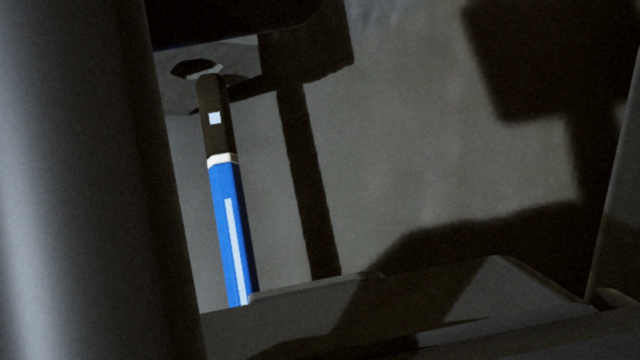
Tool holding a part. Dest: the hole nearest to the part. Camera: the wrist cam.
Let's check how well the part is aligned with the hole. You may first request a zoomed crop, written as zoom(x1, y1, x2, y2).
zoom(160, 30, 300, 170)
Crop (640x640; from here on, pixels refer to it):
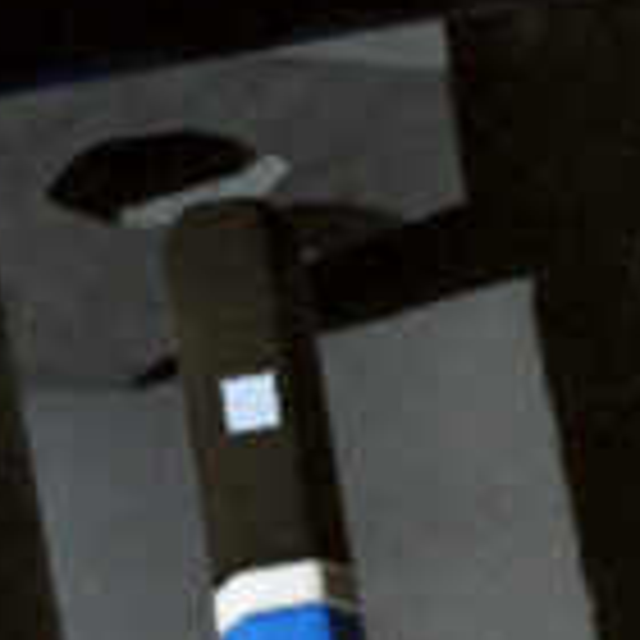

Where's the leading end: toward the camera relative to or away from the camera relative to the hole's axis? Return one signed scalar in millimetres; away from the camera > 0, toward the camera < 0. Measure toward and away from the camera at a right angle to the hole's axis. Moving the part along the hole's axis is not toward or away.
2

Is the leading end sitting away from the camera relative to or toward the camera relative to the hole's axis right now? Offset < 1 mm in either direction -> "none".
away

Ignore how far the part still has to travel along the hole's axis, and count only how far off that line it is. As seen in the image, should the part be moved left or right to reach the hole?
Left

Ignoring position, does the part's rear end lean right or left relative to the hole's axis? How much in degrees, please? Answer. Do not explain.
1 deg right
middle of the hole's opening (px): (166, 180)
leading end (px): (225, 209)
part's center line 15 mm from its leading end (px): (263, 450)
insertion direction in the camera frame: [-0.16, -0.96, 0.22]
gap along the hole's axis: 1 mm
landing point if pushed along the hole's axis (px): (221, 185)
